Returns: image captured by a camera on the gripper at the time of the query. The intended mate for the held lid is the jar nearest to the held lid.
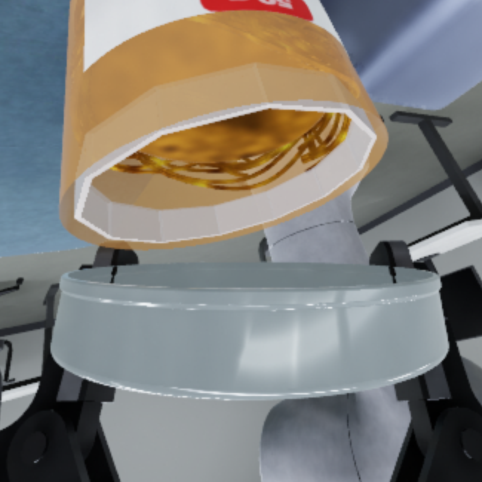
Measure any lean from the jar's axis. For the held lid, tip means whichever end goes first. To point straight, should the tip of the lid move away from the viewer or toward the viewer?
away
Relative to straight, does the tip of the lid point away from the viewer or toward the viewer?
toward
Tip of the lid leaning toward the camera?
Yes
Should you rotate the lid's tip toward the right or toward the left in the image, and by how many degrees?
Toward the left, 15°
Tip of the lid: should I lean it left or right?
Left.
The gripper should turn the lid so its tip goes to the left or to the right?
So the tip goes to the left.
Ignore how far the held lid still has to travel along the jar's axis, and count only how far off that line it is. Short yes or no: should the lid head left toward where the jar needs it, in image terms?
No
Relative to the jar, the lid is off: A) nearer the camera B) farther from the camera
B
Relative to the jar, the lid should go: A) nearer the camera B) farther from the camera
A
